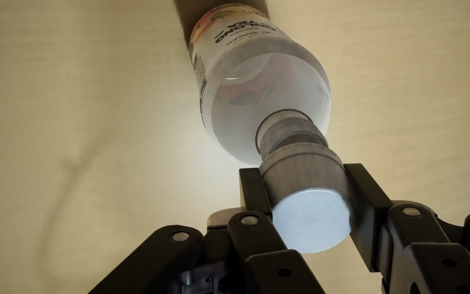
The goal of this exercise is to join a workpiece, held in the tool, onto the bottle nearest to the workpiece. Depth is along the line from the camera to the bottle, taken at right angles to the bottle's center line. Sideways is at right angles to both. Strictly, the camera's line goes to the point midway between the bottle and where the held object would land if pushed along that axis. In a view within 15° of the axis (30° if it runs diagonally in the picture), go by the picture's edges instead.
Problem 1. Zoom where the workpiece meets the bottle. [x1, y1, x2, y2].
[200, 110, 370, 280]
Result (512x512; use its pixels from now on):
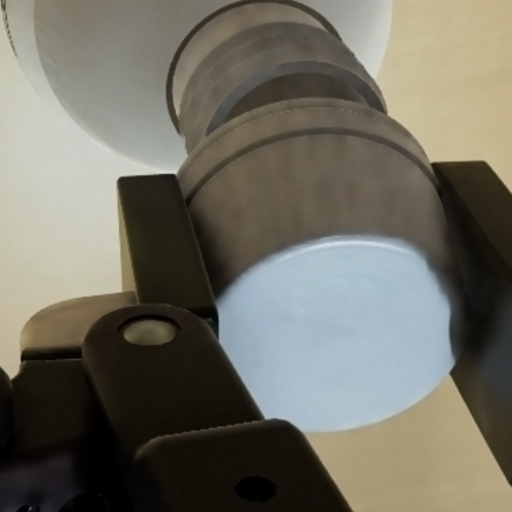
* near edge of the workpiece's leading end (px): [242, 111]
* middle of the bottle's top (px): [296, 149]
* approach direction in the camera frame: [-0.13, -0.42, 0.90]
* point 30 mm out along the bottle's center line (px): [365, 268]
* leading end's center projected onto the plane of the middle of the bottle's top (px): [271, 157]
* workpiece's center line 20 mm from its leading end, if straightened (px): [347, 297]

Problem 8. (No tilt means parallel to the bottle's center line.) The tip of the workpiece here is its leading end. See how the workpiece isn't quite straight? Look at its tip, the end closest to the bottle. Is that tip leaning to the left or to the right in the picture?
Right
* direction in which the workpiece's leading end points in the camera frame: [-0.05, -0.56, 0.83]
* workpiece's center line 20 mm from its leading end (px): [330, 320]
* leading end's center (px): [299, 208]

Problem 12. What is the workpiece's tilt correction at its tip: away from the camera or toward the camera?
The tip needs 5.8° away from the camera.
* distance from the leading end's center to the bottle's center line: 3 mm
